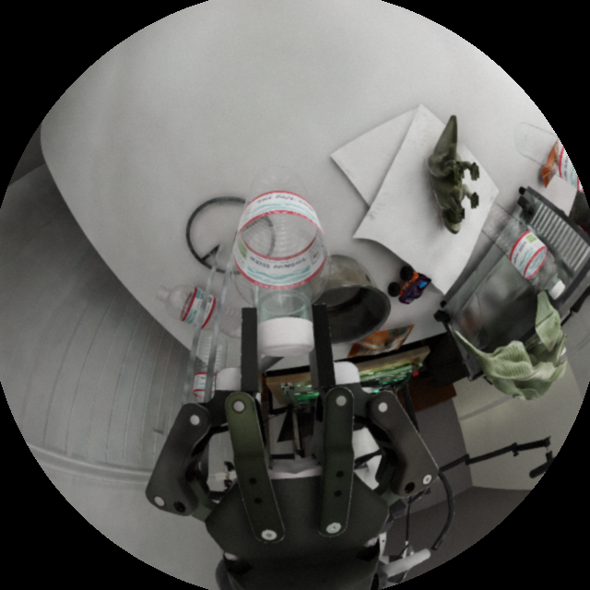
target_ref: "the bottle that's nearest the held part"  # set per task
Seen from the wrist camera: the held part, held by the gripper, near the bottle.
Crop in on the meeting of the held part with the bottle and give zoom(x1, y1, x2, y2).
zoom(220, 270, 320, 370)
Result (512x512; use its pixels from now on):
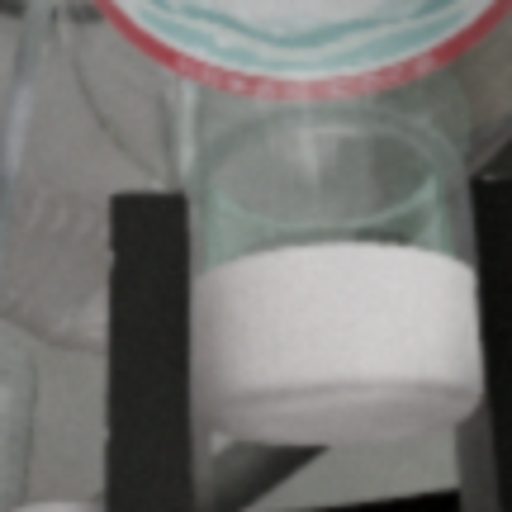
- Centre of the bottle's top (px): (325, 209)
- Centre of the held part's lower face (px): (332, 299)
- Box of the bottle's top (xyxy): [180, 110, 465, 290]
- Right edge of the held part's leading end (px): (480, 291)
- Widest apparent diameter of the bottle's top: 285 px
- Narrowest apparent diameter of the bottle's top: 176 px
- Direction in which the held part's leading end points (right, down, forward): [-0.07, -0.88, 0.47]
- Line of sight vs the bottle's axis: 52°
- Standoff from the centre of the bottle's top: 10.6 mm
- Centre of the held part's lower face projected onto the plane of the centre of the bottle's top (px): (327, 210)
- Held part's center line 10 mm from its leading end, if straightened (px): (338, 394)

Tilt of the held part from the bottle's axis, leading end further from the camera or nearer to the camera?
Nearer
